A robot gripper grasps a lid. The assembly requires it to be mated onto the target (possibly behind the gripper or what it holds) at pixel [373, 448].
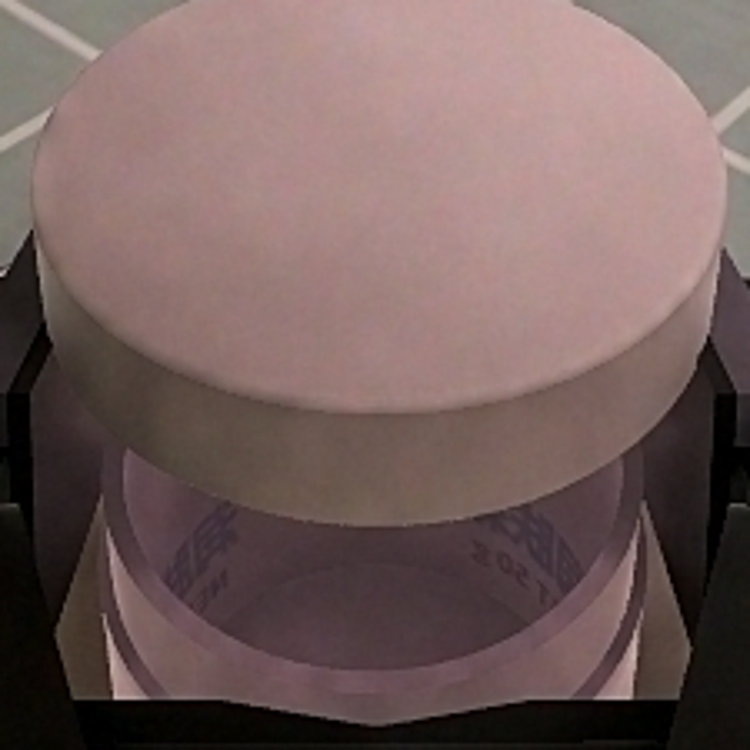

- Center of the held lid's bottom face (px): (379, 259)
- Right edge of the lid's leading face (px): (708, 261)
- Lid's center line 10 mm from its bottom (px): (380, 161)
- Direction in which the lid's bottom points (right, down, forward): [-0.02, 0.85, 0.52]
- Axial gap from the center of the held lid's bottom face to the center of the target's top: 18.1 mm
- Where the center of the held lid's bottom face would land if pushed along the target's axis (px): (377, 418)
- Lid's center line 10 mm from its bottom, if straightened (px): (380, 161)
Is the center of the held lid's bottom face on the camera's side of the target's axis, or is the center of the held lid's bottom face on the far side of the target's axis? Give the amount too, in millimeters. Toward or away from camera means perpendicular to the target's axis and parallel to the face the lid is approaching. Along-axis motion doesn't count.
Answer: 3.2 mm to the far side
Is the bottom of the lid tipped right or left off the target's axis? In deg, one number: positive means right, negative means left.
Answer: 0
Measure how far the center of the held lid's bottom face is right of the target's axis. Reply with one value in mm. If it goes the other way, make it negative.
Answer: 0.3
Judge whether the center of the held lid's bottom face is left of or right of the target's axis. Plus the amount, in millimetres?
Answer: 0.3 mm right
